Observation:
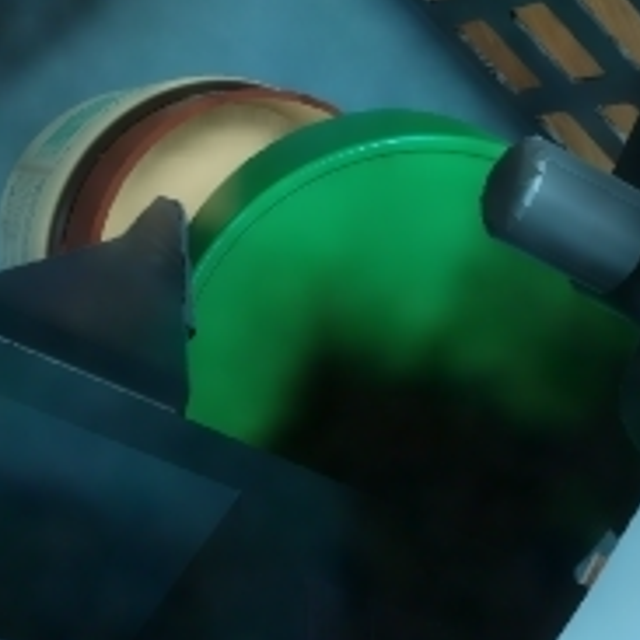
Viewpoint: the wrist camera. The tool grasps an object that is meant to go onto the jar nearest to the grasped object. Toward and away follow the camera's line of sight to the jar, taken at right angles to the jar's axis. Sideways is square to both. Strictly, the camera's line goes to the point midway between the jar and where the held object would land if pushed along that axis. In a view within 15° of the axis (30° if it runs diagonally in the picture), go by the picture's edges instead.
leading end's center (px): [385, 336]
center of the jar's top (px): [266, 265]
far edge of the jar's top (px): [412, 315]
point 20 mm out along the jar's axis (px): [316, 280]
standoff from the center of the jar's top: 28.4 mm
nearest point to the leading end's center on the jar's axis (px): [341, 287]
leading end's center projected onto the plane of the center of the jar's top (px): [305, 307]

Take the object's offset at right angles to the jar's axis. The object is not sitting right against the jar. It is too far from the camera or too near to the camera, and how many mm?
Too far from the camera, by 9.3 mm.

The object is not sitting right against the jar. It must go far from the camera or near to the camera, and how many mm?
Near to the camera, by 9.3 mm.

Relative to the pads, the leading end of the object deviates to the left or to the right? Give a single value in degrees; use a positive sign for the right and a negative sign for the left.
+0.5

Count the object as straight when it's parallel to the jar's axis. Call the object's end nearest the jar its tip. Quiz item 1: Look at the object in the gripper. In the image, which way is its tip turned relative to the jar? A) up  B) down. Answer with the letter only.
A

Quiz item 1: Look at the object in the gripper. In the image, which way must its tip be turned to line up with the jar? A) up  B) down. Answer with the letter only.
B

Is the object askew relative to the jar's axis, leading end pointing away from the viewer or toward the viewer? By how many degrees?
away, 12.3°

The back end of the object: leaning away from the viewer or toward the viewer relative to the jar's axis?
toward
